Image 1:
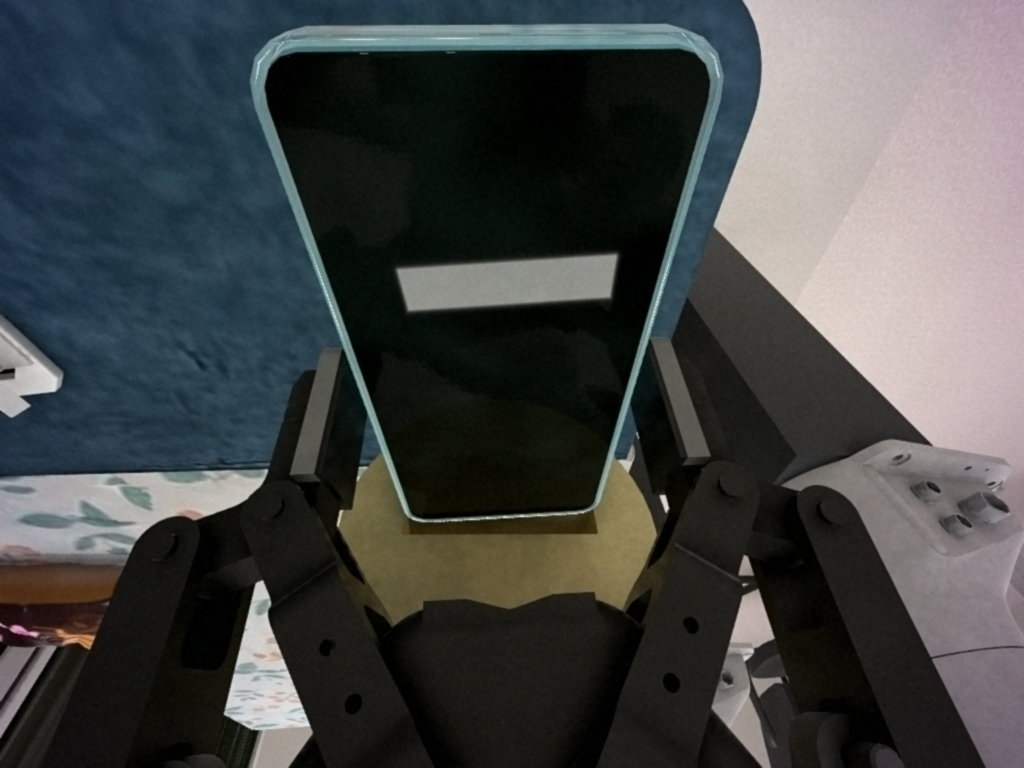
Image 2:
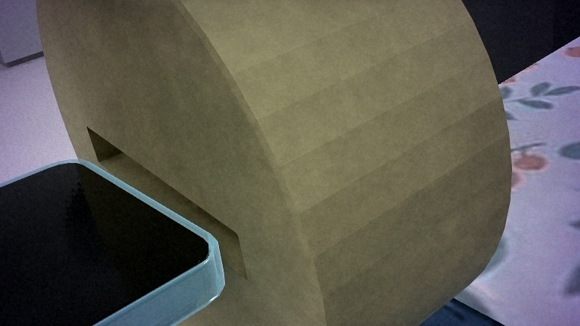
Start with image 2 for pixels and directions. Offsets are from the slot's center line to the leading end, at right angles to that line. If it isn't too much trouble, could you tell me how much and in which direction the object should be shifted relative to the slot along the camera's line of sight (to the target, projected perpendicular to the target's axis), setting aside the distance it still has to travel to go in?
3 mm toward the camera
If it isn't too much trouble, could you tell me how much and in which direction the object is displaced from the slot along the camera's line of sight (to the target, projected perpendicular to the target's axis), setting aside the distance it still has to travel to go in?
3 mm away from the camera
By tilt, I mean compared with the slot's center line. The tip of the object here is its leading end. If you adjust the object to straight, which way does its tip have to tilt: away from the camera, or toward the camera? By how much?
Toward the camera, 5 degrees
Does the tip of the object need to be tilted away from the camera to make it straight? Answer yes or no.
no
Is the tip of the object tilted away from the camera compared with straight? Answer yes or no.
yes
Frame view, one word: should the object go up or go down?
up
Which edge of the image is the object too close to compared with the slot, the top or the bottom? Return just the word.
bottom
